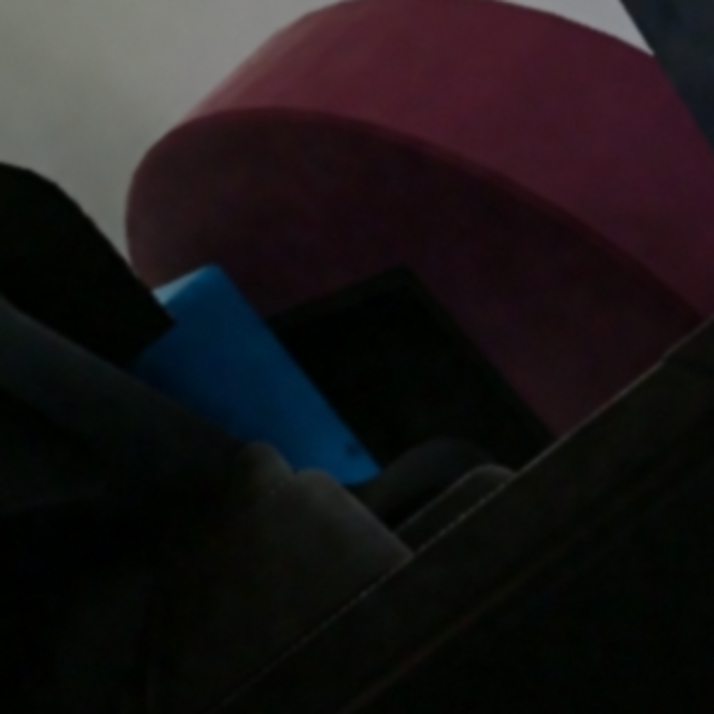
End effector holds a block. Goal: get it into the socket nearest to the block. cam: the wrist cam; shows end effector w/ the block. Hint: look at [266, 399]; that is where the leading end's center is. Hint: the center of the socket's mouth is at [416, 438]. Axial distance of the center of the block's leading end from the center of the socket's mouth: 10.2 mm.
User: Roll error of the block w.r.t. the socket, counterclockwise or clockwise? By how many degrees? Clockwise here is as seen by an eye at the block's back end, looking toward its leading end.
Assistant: 0 deg

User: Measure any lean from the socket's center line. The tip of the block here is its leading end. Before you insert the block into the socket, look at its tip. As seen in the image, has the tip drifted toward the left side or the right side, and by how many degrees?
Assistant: The right side, 7 degrees

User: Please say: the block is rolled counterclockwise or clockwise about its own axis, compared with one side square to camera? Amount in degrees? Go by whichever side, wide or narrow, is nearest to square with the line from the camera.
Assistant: Clockwise, 13 deg

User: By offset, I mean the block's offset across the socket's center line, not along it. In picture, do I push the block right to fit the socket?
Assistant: Yes

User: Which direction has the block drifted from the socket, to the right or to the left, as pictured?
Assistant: It has drifted to the left.

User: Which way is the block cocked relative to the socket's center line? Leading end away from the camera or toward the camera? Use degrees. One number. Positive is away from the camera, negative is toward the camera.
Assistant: -7

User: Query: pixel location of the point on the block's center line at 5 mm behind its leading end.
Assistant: [244, 419]

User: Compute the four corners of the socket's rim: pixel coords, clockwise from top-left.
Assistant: [238, 346], [406, 284], [640, 555], [423, 546]

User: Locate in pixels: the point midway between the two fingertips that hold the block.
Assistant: [137, 495]

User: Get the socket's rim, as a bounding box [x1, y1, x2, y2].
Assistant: [238, 284, 640, 555]

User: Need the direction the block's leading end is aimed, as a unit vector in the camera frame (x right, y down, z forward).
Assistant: [0.72, -0.64, 0.27]

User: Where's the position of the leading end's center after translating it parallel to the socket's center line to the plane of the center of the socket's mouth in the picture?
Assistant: [302, 357]
